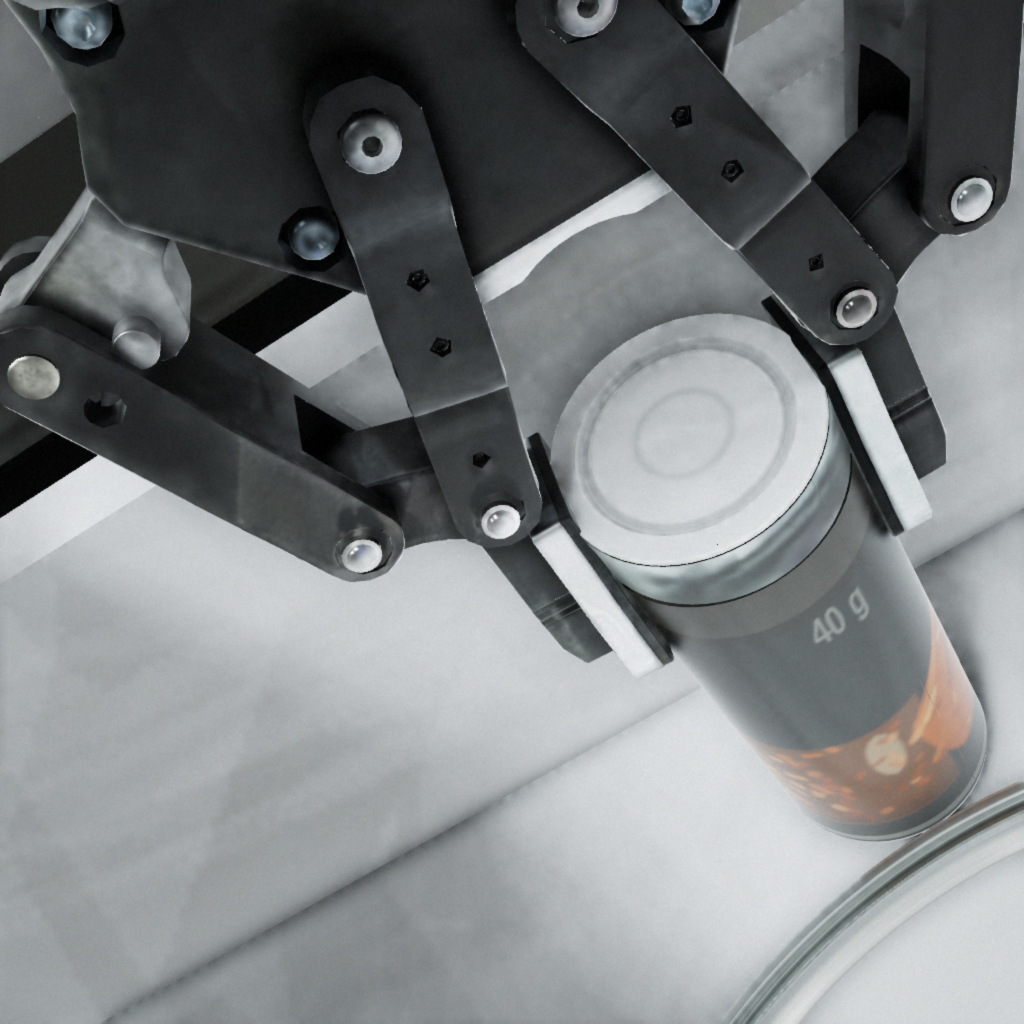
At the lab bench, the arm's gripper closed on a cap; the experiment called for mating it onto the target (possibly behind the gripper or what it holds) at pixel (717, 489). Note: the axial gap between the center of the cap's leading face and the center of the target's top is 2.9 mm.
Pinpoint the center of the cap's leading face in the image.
(711,478)
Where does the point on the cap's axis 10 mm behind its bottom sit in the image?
(689,443)
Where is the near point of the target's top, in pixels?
(776,582)
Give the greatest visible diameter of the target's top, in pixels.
273
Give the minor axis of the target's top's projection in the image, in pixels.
205
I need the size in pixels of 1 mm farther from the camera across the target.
5.1
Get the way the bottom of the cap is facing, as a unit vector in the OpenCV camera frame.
[0.42, 0.48, 0.77]
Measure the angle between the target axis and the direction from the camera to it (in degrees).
42
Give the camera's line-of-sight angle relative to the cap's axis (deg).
36
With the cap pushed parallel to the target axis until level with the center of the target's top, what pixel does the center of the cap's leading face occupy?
(718,489)
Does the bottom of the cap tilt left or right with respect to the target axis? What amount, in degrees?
0°
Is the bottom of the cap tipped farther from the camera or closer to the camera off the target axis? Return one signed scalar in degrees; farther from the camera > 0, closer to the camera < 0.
6
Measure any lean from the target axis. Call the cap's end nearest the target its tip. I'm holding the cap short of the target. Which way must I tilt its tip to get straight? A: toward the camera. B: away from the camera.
A
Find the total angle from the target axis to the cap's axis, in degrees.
6
